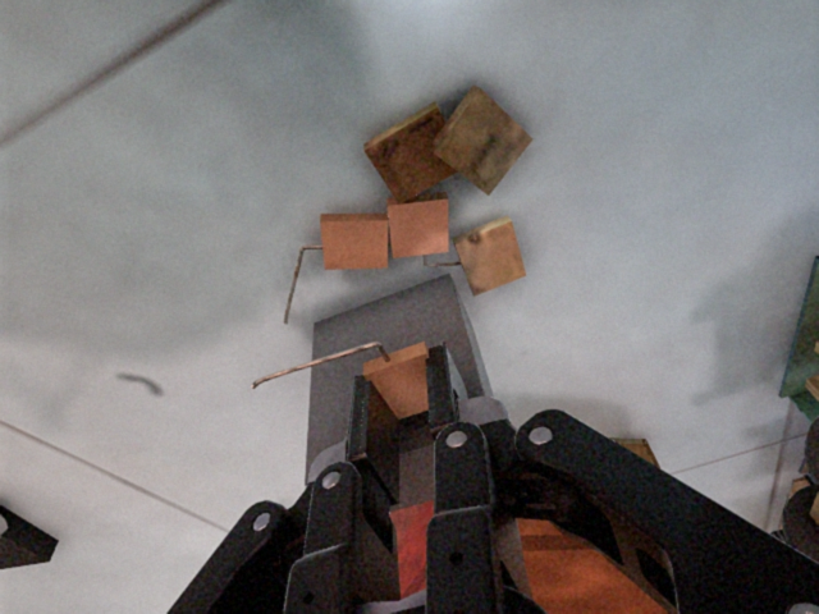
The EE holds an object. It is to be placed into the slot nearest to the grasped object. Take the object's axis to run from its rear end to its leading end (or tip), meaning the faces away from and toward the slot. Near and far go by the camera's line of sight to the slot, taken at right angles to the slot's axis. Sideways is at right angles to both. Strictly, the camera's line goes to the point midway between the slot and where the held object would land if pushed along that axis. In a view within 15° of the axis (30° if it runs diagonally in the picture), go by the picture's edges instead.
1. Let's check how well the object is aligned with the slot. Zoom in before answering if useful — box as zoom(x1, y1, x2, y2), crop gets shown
zoom(360, 290, 510, 440)
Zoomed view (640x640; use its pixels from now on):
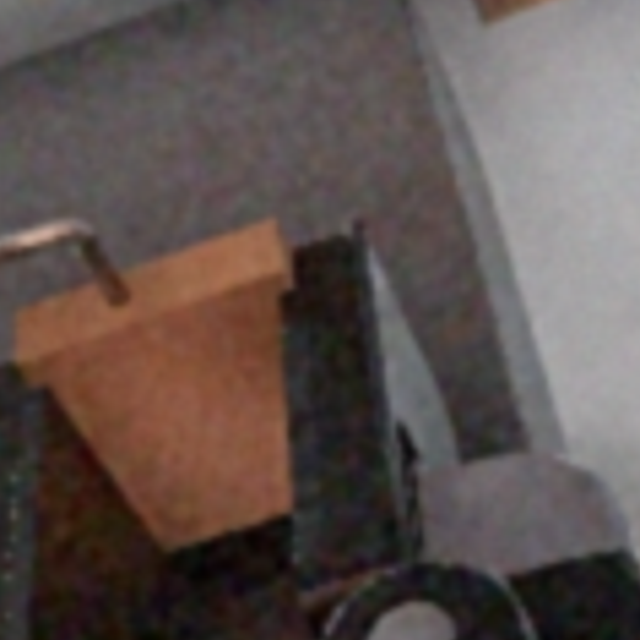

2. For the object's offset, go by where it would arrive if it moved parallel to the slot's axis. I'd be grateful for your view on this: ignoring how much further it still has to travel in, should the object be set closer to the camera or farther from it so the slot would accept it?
closer

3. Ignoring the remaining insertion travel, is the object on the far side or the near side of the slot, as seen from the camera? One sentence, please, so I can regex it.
It is on the far side.

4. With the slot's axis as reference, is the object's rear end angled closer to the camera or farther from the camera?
farther

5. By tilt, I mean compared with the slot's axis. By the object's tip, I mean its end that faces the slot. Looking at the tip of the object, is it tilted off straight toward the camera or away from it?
Toward

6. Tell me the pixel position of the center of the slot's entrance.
(290, 529)

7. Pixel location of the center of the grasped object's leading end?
(269, 489)

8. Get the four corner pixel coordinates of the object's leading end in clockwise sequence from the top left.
(148, 502), (387, 422), (398, 476), (151, 557)

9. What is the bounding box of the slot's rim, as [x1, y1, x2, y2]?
[145, 438, 444, 623]

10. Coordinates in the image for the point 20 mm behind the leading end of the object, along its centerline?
(170, 331)

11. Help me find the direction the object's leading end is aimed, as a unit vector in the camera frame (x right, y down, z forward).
[0.38, 0.71, 0.59]

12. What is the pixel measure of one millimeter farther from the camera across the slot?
10.3

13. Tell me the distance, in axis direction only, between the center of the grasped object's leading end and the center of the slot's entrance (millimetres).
3.4

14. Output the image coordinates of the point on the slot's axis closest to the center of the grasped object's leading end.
(275, 507)

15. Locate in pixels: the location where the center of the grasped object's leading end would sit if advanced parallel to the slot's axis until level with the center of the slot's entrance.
(284, 512)
